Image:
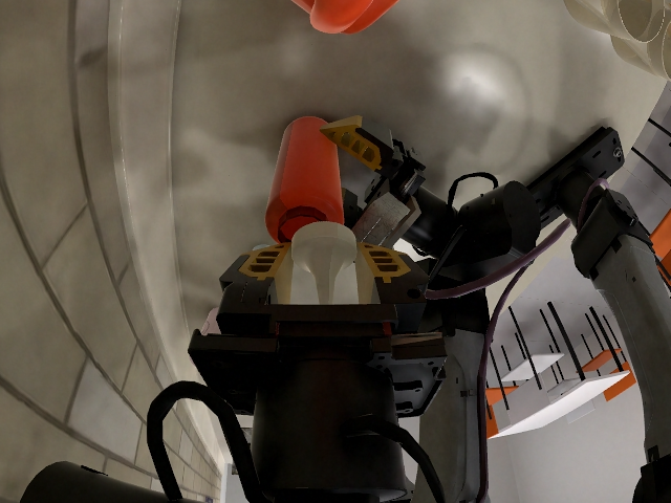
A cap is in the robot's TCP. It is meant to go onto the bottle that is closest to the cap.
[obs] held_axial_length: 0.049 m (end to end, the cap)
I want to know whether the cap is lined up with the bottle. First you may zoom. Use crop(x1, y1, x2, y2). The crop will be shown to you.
crop(240, 160, 390, 310)
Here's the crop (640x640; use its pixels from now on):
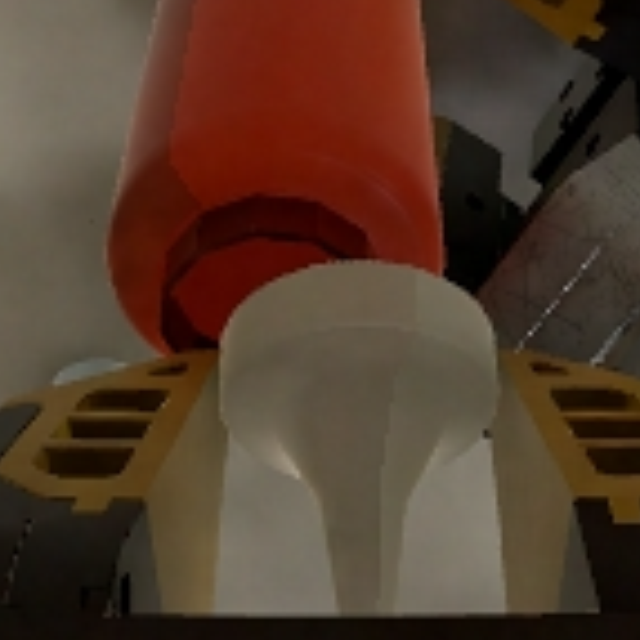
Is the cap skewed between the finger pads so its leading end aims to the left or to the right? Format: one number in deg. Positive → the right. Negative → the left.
-1.6
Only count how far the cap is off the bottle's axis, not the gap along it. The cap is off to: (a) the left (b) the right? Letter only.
b
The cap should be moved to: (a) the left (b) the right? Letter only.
a
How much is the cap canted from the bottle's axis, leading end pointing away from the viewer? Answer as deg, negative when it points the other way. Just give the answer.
-10.8
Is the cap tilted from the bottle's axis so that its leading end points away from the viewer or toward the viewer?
toward
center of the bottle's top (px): (271, 321)
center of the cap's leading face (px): (357, 345)
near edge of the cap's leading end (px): (363, 255)
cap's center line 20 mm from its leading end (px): (361, 459)
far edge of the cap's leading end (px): (351, 421)
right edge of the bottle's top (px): (386, 324)
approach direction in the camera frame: [-0.04, -0.69, 0.72]
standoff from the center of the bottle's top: 5.3 mm
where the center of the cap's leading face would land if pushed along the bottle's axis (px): (357, 321)
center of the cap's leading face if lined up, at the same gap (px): (270, 345)
